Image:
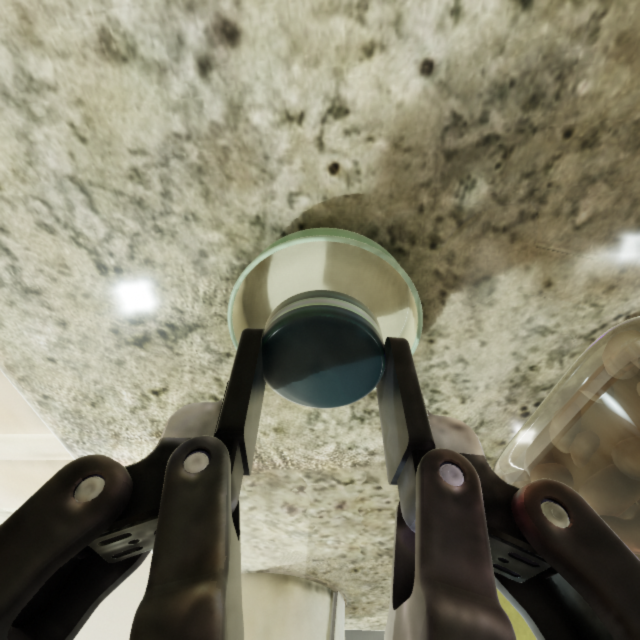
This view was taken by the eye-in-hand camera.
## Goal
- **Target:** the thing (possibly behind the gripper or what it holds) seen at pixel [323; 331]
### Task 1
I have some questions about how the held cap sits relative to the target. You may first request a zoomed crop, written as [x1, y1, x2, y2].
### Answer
[160, 110, 480, 430]
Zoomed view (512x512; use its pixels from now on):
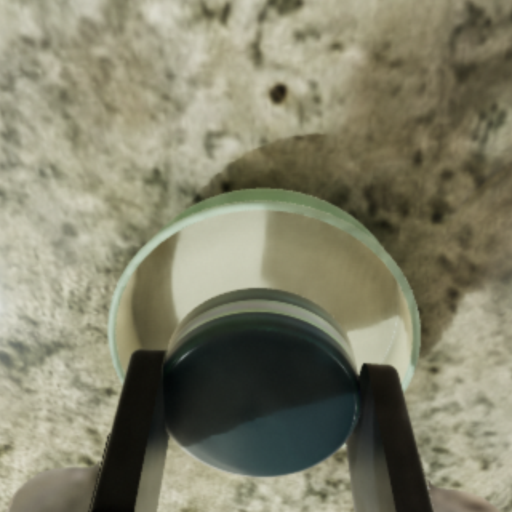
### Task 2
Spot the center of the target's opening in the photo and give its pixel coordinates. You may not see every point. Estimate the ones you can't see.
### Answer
(262, 354)
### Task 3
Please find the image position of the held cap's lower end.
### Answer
(260, 369)
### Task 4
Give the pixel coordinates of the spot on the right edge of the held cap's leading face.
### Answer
(353, 374)
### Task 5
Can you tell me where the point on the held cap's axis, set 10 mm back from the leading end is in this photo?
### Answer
(258, 399)
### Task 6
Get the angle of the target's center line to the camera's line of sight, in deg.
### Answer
34.7
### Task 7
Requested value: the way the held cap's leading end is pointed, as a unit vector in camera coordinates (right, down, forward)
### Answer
[0.04, -0.56, 0.83]
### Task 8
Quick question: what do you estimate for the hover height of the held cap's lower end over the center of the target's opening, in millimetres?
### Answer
10.5
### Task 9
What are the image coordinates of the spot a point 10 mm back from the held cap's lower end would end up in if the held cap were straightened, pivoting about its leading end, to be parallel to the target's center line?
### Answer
(258, 398)
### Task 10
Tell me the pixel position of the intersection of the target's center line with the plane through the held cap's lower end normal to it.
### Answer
(260, 382)
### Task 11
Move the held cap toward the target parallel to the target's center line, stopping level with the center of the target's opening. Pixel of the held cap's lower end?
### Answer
(261, 342)
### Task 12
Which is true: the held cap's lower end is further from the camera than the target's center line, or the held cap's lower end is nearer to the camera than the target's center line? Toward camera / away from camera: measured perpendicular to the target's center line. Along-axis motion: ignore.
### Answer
nearer
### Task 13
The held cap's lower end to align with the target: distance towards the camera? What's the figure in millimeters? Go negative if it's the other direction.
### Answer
-3.5
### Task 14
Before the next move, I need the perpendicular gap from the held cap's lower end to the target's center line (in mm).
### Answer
3.5
